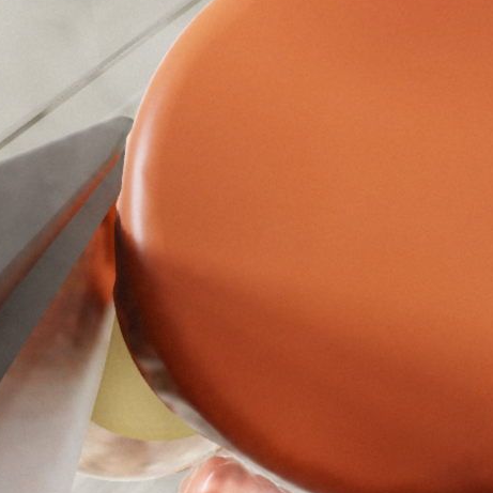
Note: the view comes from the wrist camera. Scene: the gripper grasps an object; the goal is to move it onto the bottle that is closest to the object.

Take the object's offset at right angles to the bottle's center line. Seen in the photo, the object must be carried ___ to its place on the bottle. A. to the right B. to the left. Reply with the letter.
B
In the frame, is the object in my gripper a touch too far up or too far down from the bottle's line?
up
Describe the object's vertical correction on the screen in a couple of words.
Move it down
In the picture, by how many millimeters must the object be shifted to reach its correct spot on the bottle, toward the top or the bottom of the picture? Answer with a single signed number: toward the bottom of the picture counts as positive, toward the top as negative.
+2 mm
